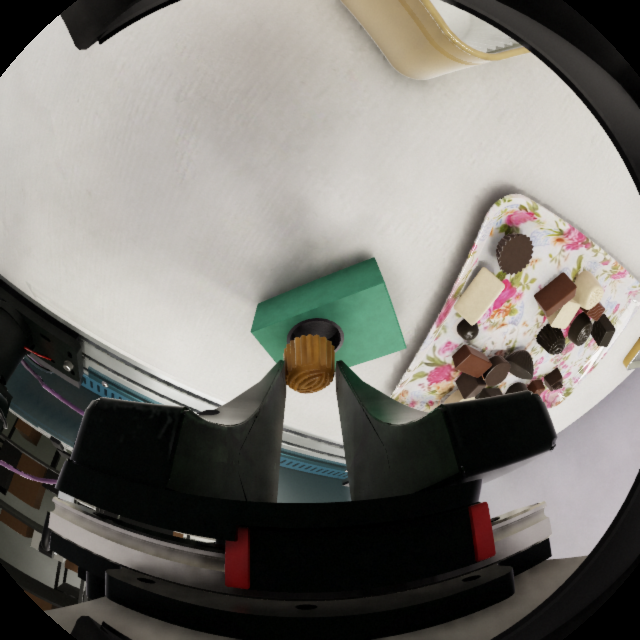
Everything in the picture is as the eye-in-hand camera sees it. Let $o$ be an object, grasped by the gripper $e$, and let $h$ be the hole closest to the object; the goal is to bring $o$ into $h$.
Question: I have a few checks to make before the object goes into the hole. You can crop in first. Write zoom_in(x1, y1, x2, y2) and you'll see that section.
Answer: zoom_in(260, 300, 360, 400)
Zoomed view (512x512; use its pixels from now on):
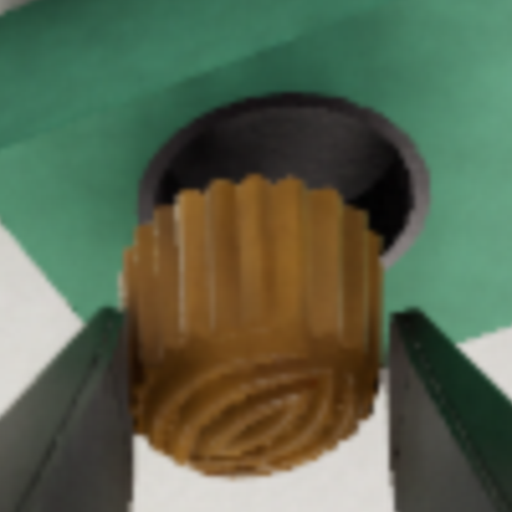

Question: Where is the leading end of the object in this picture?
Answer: [251, 268]

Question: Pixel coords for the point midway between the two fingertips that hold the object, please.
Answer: [250, 291]

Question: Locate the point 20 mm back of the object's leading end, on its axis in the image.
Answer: [253, 411]

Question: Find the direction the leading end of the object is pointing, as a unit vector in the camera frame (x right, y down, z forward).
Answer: [-0.04, -0.64, 0.77]

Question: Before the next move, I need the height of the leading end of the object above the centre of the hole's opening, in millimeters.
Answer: 10.1 mm

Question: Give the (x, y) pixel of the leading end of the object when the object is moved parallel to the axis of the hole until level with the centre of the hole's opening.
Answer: [251, 206]

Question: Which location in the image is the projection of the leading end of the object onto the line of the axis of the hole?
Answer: [283, 269]

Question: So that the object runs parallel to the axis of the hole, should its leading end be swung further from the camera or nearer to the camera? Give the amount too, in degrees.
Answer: 0°

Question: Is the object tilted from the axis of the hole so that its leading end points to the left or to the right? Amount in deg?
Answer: Left, 1°

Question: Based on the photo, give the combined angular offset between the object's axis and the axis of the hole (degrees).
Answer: 1°
